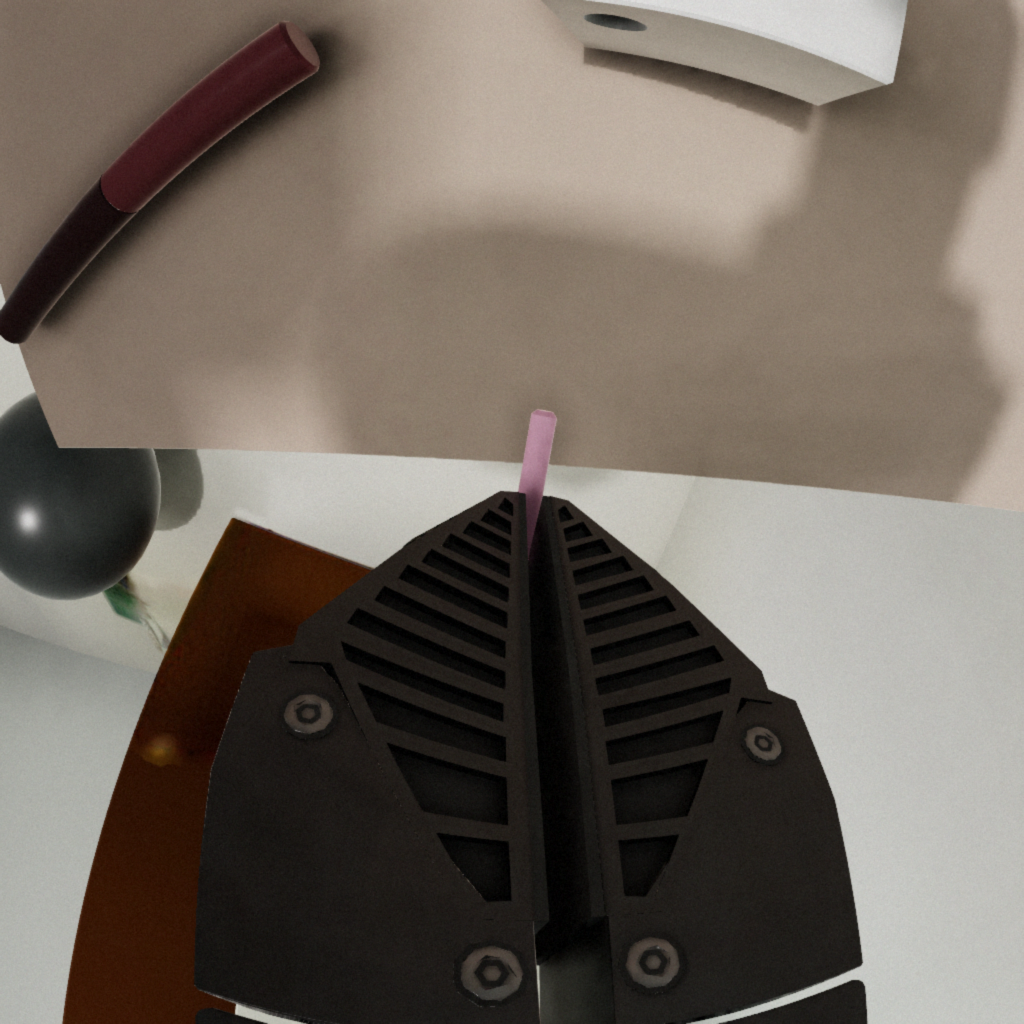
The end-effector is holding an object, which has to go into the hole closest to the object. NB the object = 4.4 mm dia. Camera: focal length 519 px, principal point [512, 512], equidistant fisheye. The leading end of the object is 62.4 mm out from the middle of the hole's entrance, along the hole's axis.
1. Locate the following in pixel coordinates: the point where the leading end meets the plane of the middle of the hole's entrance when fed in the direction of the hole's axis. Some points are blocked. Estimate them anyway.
[612, 22]

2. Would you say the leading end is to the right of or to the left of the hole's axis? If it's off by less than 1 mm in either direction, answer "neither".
neither

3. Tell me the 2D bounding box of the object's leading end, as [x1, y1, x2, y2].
[532, 408, 557, 413]

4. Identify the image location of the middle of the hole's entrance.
[615, 22]

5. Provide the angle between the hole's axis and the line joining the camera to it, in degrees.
76

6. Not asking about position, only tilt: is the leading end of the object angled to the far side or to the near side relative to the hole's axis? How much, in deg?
26° to the far side

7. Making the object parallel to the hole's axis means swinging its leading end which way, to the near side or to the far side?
Near side

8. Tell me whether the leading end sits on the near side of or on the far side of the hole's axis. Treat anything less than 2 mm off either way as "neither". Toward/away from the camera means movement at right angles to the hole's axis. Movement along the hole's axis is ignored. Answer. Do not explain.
neither

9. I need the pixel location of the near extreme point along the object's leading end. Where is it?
[544, 411]

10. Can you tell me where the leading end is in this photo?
[544, 410]
